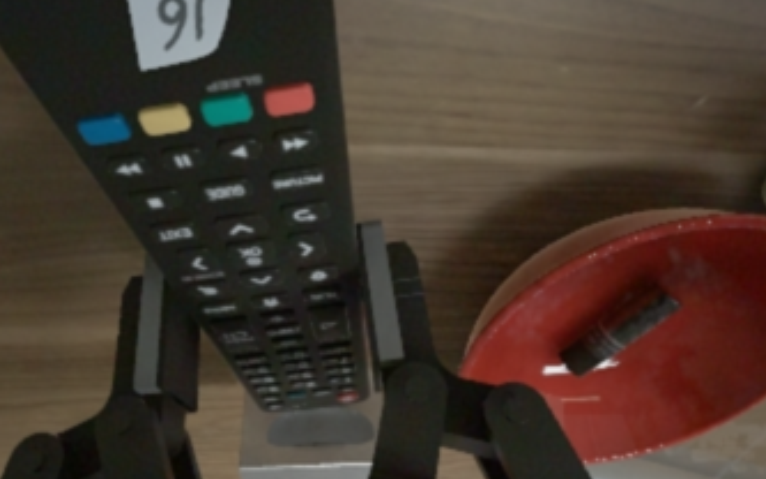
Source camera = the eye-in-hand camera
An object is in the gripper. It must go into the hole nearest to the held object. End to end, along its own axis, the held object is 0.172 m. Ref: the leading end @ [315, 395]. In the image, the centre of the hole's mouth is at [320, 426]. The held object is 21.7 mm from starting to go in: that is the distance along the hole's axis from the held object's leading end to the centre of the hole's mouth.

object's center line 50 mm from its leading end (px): [295, 336]
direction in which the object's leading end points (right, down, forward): [0.13, 0.50, 0.86]
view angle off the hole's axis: 34.9 degrees
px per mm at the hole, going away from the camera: 1.9
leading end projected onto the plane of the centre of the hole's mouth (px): [316, 426]
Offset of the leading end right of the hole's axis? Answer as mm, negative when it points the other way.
-1.9
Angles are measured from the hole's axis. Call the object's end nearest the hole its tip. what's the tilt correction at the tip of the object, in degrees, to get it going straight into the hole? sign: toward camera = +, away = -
+15.9°
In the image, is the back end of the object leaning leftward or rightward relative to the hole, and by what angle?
Leftward, 7.2°
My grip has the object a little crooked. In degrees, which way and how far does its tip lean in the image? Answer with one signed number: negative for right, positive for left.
-7.2°
